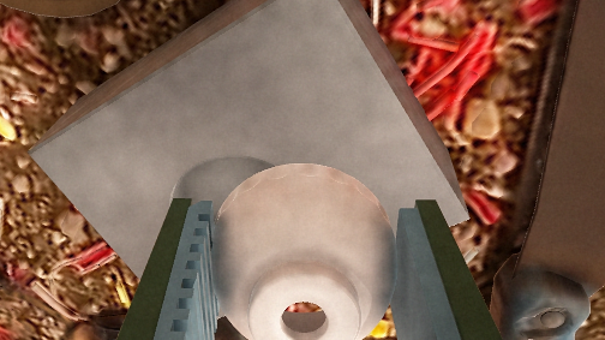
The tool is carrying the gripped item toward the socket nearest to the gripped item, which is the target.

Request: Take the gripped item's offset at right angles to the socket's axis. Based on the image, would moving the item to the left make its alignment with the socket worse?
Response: No

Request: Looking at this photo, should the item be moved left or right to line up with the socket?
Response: It should be moved left.

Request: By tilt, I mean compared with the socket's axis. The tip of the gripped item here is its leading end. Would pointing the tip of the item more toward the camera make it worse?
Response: No

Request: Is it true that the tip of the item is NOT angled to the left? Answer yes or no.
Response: no

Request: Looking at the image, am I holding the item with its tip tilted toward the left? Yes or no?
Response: Yes

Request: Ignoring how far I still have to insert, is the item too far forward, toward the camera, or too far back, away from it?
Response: It's too far forward.

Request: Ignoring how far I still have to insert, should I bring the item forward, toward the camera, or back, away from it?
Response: I should bring it back.

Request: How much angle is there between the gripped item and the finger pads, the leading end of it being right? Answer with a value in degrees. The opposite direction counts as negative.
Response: -0.1
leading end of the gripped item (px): [301, 244]
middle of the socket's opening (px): [240, 218]
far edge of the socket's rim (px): [231, 273]
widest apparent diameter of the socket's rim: 147 px
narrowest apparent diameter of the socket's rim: 117 px
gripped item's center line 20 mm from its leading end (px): [303, 311]
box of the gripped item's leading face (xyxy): [212, 162, 392, 318]
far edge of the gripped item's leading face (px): [286, 317]
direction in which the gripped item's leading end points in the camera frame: [0.08, -0.34, 0.94]
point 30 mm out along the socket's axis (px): [217, 305]
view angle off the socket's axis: 37.7 degrees
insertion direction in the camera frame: [0.15, -0.45, 0.88]
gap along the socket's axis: 27.5 mm
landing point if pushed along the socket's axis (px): [308, 170]
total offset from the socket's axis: 22.9 mm
